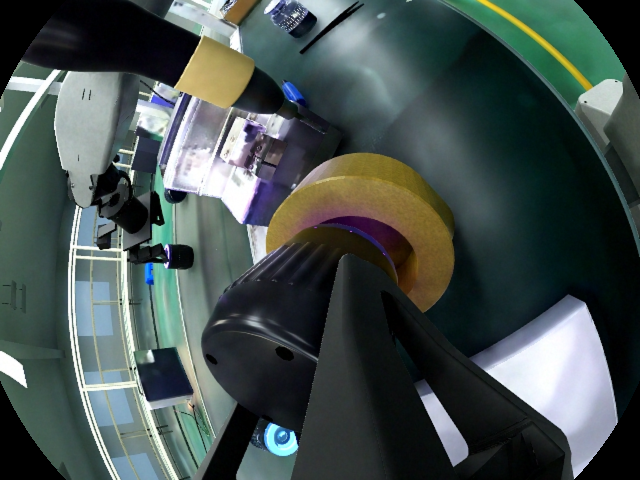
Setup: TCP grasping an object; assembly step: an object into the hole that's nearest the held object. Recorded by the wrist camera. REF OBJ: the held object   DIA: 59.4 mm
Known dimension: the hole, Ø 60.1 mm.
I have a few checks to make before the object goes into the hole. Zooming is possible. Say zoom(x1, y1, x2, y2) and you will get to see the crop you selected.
zoom(200, 70, 580, 450)
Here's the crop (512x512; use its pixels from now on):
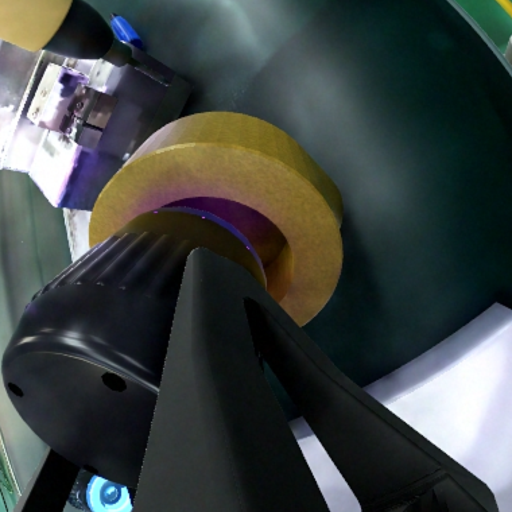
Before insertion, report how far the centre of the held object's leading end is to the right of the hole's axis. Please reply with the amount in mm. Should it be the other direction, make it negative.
-8.0
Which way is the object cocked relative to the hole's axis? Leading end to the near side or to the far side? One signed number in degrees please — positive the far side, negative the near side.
12
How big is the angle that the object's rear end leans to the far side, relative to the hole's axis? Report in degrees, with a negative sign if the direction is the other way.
-12
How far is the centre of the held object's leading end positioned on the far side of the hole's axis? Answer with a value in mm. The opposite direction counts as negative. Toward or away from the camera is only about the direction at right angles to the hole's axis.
2.2
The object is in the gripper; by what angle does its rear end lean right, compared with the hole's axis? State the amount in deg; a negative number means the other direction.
-5
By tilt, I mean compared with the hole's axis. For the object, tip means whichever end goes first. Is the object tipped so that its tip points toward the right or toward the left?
Its tip points toward the right.
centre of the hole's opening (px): (210,270)
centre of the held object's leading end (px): (183,284)
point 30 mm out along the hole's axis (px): (195,336)
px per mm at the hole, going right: 2.8
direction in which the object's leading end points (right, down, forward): [0.31, -0.35, 0.89]
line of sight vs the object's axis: 34°
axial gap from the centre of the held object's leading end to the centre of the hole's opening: 7.7 mm
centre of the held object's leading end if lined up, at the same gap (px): (206,285)
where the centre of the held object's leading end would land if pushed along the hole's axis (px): (187,270)
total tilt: 13°
